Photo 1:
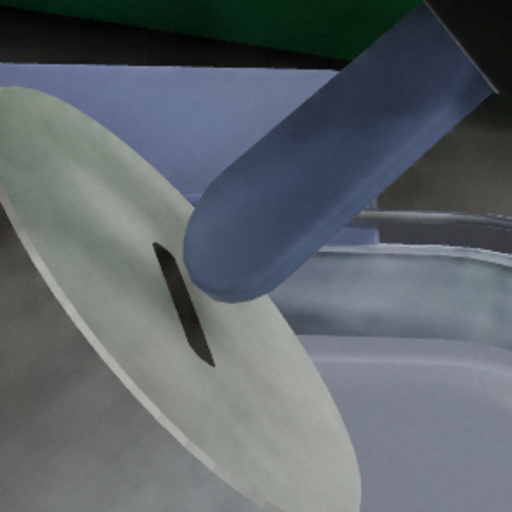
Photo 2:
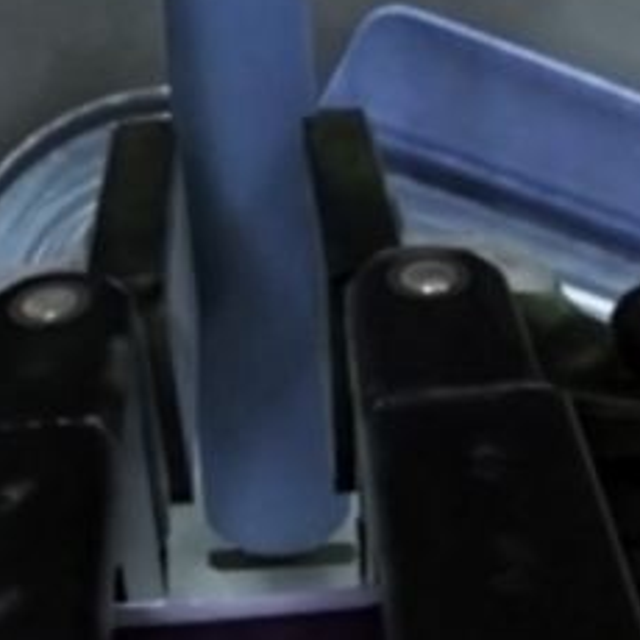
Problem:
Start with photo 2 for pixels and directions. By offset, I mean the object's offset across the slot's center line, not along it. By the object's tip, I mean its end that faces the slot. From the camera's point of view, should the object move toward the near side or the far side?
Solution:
Toward the far side.
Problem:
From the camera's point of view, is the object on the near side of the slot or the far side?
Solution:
The near side.
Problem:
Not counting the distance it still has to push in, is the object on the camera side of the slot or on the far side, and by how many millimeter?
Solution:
On the camera side, 2 mm.
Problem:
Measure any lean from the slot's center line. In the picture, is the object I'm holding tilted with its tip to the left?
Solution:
No
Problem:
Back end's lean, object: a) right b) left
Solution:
b
